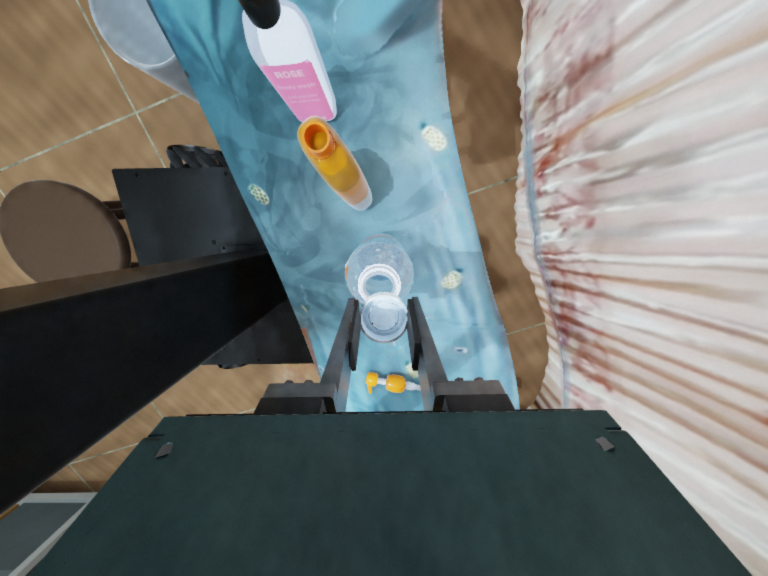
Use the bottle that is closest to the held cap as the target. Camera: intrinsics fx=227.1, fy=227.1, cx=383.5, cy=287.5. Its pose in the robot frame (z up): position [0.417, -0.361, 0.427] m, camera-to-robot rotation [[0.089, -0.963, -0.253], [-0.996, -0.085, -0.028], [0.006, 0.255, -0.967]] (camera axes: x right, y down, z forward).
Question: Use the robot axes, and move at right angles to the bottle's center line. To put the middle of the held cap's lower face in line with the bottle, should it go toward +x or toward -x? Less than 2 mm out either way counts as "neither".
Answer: +x
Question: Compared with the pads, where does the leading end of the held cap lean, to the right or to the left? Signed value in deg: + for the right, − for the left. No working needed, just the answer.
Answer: 0
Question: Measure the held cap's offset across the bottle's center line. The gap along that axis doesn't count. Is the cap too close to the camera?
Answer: No.
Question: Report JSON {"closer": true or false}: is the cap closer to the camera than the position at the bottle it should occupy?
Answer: {"closer": false}
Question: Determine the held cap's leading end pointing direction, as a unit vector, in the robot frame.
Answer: [-0.09, -0.01, -1.00]
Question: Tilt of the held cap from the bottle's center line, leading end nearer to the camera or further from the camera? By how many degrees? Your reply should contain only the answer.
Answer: 5 degrees further
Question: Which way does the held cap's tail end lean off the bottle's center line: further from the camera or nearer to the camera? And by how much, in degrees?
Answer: 5 degrees nearer
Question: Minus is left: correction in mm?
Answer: -4.2 mm
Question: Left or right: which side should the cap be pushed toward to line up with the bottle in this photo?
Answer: left
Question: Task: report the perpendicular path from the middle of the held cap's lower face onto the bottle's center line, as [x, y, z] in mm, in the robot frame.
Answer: [9.7, 4.9, 0.0]
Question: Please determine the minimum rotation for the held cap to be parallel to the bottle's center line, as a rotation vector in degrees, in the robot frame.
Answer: [1, -5, 0]
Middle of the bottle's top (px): [379, 289]
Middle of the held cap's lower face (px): [383, 314]
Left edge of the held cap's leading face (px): [360, 314]
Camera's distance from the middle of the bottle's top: 19.5 cm
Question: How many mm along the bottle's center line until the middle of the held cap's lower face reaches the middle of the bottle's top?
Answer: Hard to tell from this far: about 27 to 47 mm. A closer look would settle it.
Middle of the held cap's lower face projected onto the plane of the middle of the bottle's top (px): [383, 300]
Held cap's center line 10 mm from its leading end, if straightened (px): [383, 319]
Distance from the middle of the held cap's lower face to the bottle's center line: 10.8 mm
